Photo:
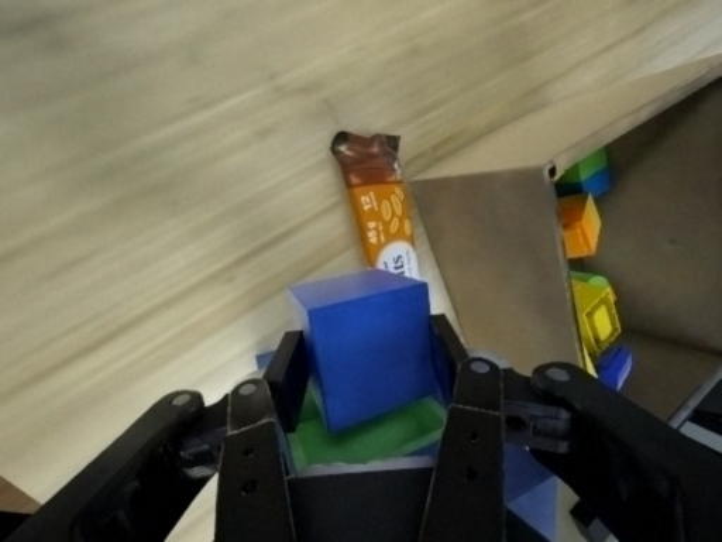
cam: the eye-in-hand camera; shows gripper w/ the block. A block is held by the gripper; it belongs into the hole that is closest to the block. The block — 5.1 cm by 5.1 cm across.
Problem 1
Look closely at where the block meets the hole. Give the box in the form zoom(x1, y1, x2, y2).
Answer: zoom(180, 170, 540, 530)
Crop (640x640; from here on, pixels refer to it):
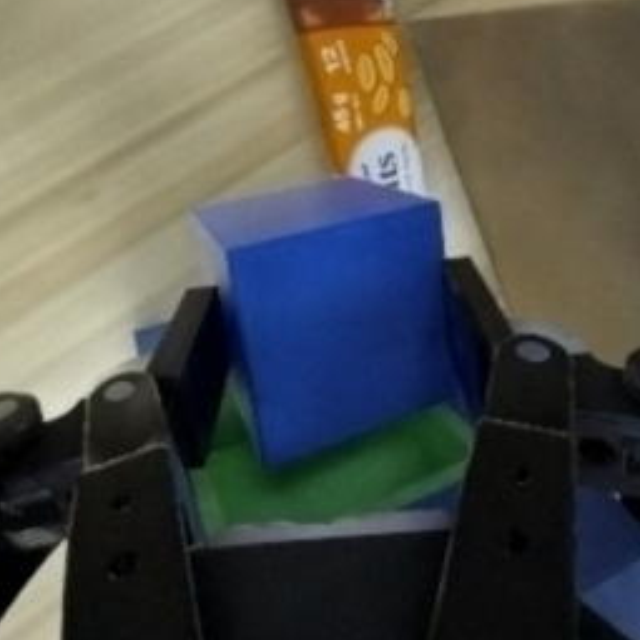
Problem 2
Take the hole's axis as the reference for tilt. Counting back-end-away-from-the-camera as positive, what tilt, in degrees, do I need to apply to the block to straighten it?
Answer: -4 degrees
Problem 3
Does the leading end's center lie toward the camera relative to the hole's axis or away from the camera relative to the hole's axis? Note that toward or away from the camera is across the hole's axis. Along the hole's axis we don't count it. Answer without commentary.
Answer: away
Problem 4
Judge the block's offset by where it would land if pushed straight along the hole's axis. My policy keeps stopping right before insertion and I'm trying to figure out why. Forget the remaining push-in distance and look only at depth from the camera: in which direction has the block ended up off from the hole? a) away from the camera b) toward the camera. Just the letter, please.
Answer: a
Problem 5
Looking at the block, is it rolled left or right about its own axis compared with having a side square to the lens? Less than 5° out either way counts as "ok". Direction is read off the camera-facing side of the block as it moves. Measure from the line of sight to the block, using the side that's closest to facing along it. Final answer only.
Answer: right
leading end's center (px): (329, 382)
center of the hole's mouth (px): (316, 426)
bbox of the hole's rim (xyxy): [188, 343, 477, 564]
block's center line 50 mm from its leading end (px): (303, 208)
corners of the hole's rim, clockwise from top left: (188, 403), (364, 343), (477, 454), (237, 564)
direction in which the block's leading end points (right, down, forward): [0.14, 0.97, 0.18]
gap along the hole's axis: 3.6 mm
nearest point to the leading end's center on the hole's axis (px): (315, 414)
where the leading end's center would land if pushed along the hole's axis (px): (330, 394)
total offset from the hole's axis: 13.0 mm
